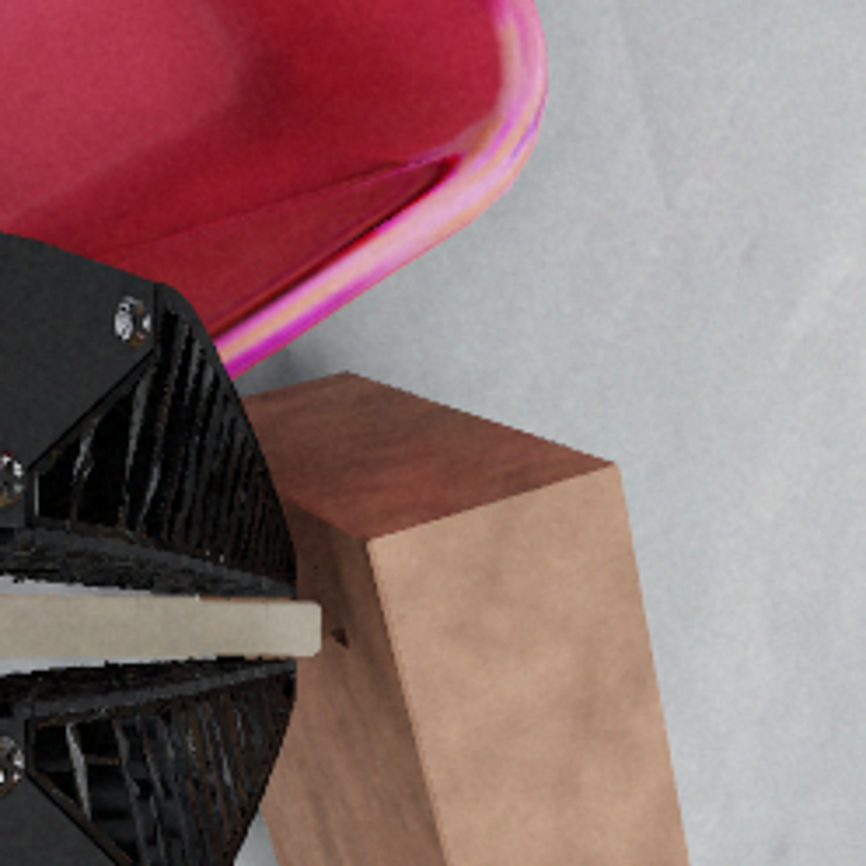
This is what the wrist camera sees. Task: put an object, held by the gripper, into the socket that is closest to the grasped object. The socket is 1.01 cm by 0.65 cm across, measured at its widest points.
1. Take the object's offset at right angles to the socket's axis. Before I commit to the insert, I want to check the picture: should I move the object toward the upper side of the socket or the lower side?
Move it toward the upper side in the picture.
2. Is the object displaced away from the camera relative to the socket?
Yes
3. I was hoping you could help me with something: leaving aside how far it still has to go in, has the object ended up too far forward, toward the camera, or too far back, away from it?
back
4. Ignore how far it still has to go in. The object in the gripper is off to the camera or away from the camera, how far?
Away from the camera, 5.8 mm.
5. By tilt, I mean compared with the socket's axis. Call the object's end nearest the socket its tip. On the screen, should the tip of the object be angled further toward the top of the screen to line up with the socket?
Yes
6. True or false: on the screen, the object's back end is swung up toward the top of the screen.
True
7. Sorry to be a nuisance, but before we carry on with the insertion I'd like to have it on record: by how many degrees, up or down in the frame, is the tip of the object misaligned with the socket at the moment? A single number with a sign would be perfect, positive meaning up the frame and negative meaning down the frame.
-19°
